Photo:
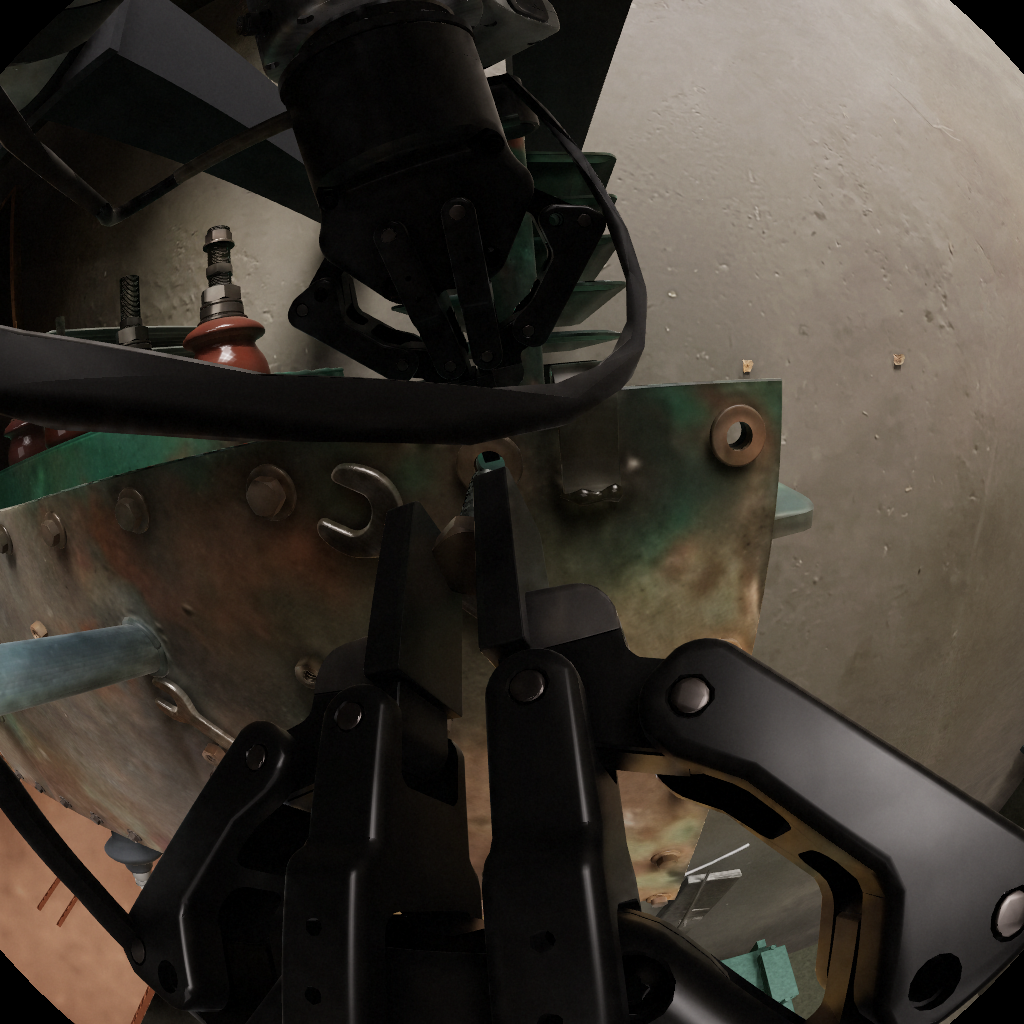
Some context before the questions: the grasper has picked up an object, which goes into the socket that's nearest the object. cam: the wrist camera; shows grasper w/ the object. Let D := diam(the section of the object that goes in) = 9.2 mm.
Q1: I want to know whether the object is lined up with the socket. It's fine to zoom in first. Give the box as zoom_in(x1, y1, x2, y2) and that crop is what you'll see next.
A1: zoom_in(440, 410, 540, 510)
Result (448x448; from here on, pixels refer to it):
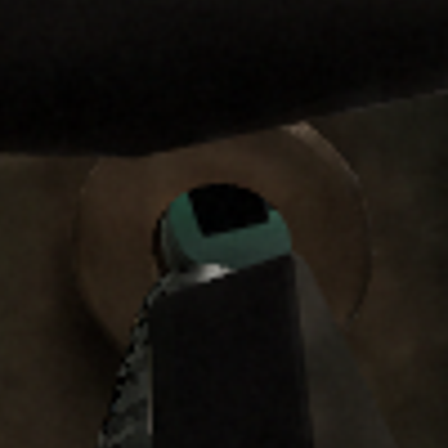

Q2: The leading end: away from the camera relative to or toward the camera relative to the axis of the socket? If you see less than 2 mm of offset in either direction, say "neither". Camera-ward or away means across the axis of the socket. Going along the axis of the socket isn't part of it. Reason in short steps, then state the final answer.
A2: Leading end at (207, 328), socket at (220, 252)
Gap along the axis ≈ 31.4 mm
Pushed straight in, it lands at (238, 204)
Its miss has a component of 50.6 px toward the camera
Scale that way ≈ 12.29 px/mm
Offset = 50.6 / 12.29 = 4.1 mm
Answer: Toward

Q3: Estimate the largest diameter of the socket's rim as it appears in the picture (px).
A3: 143 px

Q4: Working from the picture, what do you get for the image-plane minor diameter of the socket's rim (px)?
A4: 135 px

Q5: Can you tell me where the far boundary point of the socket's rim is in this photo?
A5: (204, 318)

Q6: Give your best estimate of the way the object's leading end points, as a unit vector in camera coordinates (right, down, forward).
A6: [0.02, -0.39, 0.92]
